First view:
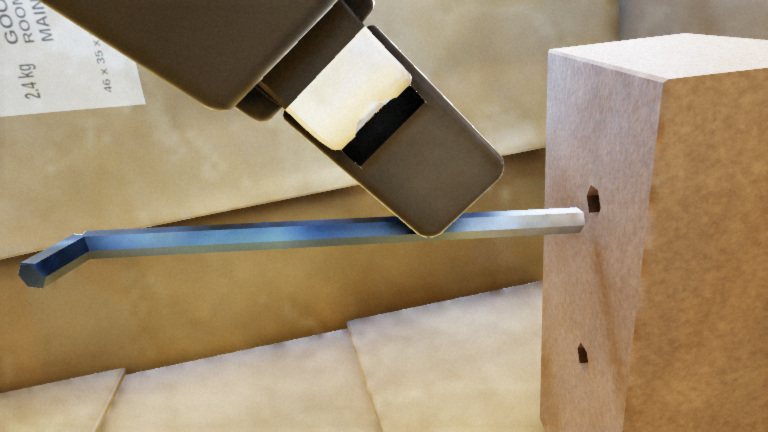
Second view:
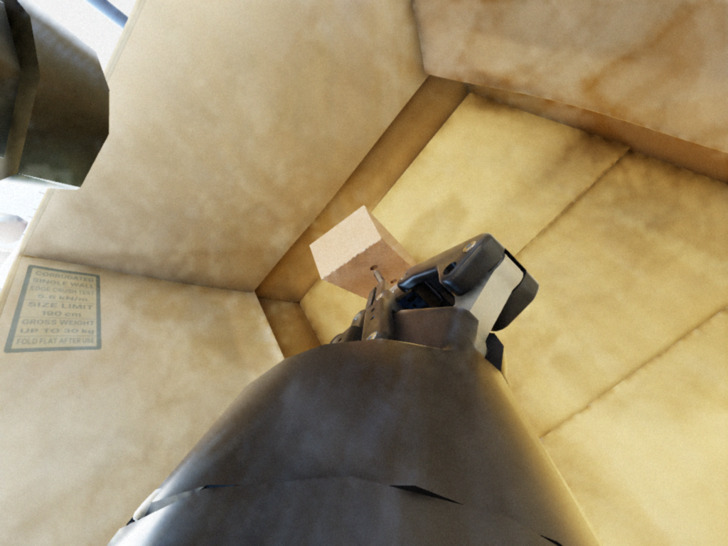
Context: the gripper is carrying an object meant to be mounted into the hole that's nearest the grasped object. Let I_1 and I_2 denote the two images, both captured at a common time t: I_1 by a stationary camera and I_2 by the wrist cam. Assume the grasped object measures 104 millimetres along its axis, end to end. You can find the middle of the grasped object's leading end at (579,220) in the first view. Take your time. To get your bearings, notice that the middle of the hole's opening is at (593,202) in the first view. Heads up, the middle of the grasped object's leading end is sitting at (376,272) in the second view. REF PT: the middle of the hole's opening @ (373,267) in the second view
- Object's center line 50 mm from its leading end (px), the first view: (341,232)
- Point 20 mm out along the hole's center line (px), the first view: (495,212)
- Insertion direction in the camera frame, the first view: [0.99, -0.11, -0.04]
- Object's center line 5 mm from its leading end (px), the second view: (379,276)
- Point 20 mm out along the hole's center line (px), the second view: (384,289)
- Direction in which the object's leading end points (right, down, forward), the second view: [-0.39, -0.70, 0.60]
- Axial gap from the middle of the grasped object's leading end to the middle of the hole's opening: 2.3 mm
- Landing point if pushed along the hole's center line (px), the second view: (375,270)
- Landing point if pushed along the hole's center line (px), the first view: (590,218)
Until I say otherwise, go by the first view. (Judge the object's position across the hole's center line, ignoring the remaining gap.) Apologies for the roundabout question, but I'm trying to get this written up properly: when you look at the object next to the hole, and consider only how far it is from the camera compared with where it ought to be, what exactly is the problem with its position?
It's too far from the camera
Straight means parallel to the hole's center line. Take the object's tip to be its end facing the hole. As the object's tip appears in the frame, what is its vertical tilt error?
Tip tilted down
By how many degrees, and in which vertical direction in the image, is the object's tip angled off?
3° down
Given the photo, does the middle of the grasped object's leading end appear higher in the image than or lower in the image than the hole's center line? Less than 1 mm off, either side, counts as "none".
Lower
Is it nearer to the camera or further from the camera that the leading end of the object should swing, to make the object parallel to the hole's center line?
Nearer
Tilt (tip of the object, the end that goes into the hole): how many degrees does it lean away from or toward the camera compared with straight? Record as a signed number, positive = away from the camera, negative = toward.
9°
